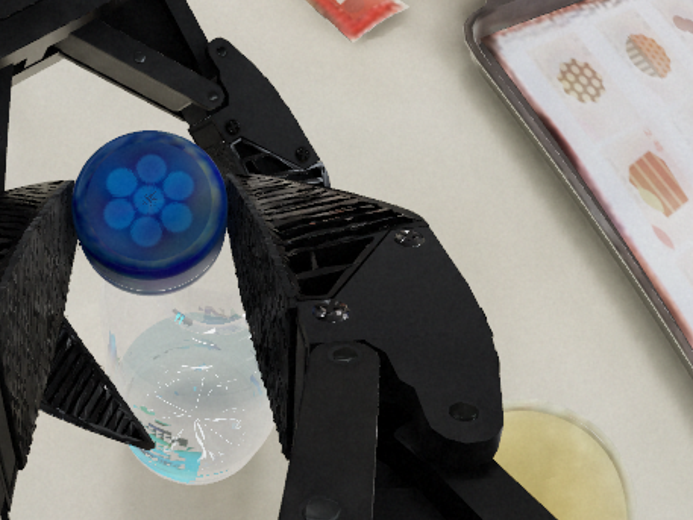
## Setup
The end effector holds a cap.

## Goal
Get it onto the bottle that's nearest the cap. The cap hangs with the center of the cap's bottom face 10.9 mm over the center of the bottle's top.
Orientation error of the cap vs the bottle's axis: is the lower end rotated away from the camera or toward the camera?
Away
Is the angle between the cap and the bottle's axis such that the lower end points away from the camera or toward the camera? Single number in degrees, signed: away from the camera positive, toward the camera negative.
9
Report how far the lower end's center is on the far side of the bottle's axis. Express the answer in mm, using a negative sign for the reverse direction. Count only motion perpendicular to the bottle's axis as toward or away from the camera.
-0.5
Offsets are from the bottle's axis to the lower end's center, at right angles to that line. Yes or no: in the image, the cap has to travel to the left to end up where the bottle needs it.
No
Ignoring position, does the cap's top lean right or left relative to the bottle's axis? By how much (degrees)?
0 deg
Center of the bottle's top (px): (218, 246)
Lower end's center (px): (152, 224)
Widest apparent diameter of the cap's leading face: 147 px
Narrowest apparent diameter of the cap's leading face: 141 px
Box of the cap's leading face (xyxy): [78, 155, 225, 296]
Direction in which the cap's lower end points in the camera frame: [-0.07, 0.38, 0.92]
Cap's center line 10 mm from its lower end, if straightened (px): (151, 202)
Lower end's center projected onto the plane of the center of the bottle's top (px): (153, 245)
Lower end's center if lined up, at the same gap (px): (220, 225)
